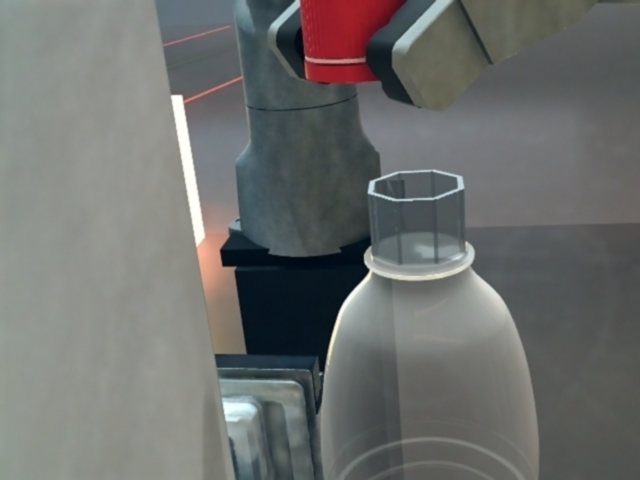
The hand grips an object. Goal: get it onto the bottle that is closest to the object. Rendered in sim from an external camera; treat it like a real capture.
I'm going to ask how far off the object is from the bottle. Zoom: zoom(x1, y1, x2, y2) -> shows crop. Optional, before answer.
zoom(220, 0, 520, 300)
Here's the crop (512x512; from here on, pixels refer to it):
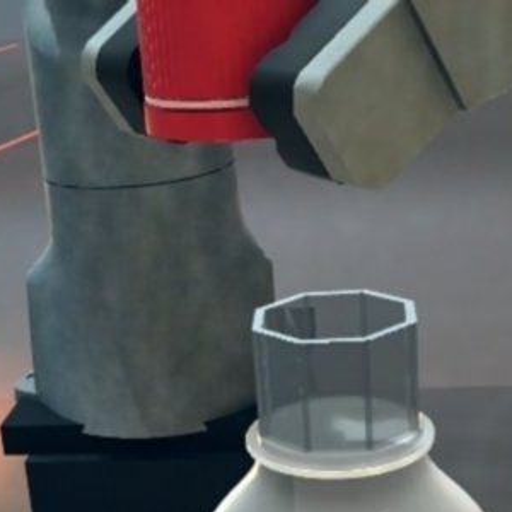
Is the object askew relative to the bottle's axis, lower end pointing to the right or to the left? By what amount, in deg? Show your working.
Lower end at (256, 122)
10 mm back along its center line: (251, 51)
If it were straight, that would be at (251, 51)
The difference has a component of 0.7 px to the left
At about 7.15 px/mm, that's 0.7 / 7.15 = 0.1 mm
Its upper end leans asin(0.1 / 10) = 1° that way, so its lower end points to the right
Final answer: 1° right
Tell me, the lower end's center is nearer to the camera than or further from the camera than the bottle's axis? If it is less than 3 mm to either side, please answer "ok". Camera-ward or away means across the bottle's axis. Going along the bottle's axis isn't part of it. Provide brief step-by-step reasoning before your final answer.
Lower end at (256, 122), bottle at (333, 315)
Gap along the axis ≈ 30.1 mm
Pushed straight on, it lands at (269, 322)
Its miss has a component of 3.1 px nearer to the camera
Scale that way ≈ 2.07 px/mm
Offset = 3.1 / 2.07 = 1.5 mm
Final answer: ok
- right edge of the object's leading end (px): (367, 112)
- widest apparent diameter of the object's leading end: 221 px
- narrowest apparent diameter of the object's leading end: 36 px
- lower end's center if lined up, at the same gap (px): (324, 115)
